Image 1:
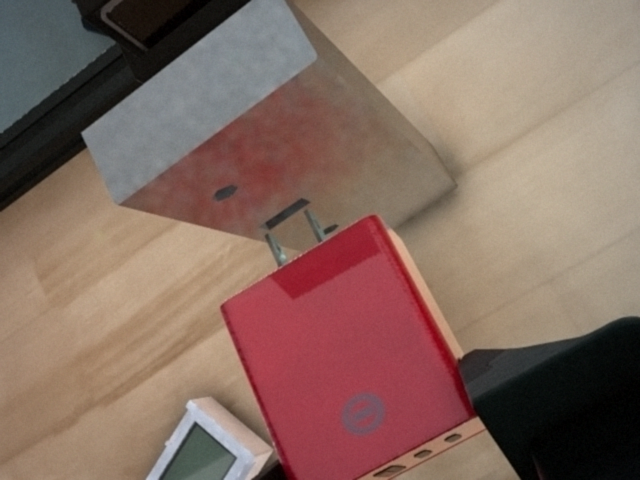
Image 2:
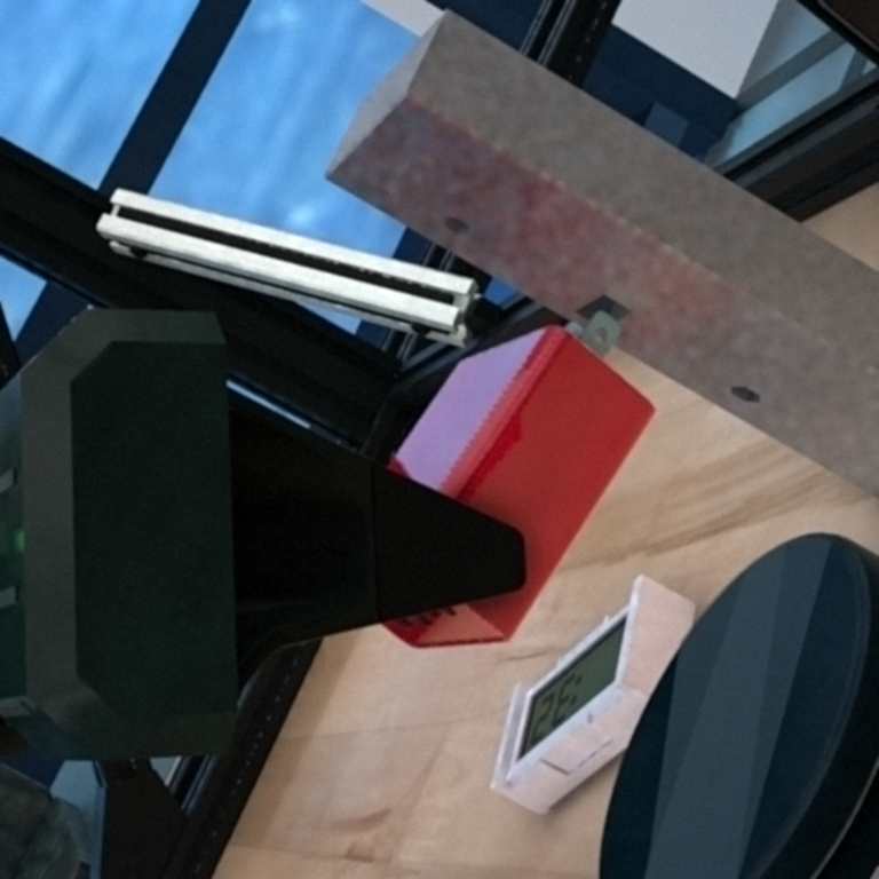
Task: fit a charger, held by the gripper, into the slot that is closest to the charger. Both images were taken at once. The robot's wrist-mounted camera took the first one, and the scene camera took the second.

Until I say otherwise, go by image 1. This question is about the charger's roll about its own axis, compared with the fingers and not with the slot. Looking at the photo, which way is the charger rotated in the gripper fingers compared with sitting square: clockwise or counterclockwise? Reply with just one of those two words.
clockwise

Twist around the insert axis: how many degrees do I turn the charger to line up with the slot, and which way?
4°, counterclockwise

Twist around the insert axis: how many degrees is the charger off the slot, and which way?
4°, clockwise

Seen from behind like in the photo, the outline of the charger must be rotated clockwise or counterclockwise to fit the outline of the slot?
counterclockwise

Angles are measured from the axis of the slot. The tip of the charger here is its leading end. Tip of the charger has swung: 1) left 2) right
2

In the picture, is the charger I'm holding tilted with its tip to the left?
No

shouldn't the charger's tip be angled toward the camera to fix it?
yes

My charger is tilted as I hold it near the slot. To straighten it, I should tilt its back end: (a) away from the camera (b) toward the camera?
a
